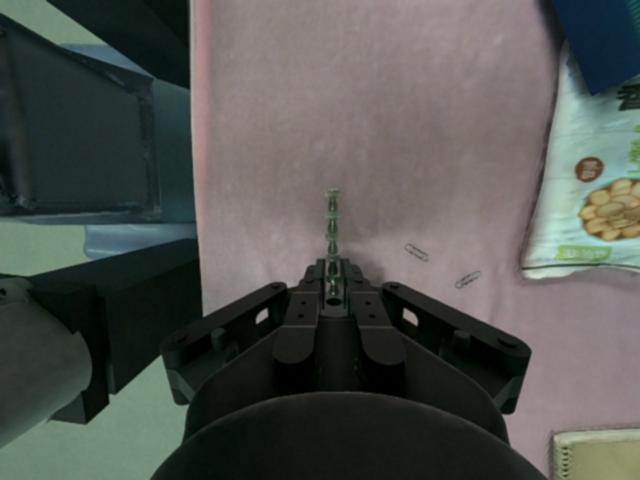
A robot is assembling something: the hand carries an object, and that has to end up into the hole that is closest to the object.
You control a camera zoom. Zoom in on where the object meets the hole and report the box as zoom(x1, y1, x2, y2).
zoom(280, 240, 380, 340)
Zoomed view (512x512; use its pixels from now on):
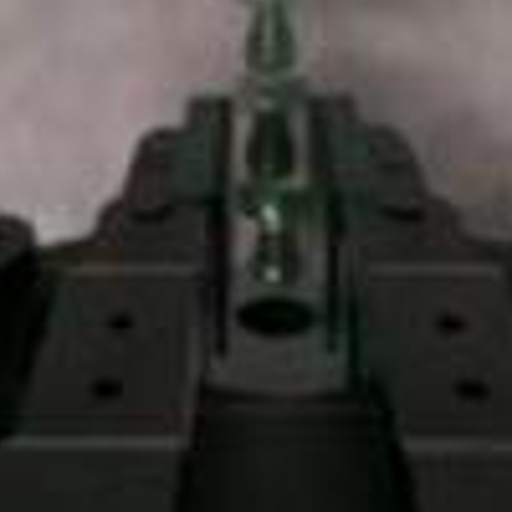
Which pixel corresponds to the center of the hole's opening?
(277, 316)
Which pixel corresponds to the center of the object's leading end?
(277, 285)
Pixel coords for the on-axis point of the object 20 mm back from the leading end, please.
(275, 155)
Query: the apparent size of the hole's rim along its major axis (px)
86
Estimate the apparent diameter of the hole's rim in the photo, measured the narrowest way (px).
40
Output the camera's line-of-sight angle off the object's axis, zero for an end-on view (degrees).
71
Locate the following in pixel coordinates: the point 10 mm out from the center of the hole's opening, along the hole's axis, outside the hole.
(276, 256)
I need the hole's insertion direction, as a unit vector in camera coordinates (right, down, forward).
[0.02, 0.98, 0.18]
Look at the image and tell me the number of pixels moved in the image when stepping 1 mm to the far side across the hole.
3.0
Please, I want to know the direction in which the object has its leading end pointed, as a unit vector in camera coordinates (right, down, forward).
[0.02, 1.00, 0.06]
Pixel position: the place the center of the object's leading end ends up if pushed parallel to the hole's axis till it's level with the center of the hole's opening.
(277, 328)
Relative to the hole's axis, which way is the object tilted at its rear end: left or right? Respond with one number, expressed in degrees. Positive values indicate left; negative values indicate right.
0
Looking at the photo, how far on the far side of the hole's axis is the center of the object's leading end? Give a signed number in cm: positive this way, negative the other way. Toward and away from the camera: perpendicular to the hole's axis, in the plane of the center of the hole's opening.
-0.4
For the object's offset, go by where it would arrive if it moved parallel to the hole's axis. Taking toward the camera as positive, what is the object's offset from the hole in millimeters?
4 mm
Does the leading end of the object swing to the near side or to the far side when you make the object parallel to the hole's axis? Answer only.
far side
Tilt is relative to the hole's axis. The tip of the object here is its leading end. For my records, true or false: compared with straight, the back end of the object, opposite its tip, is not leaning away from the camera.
False
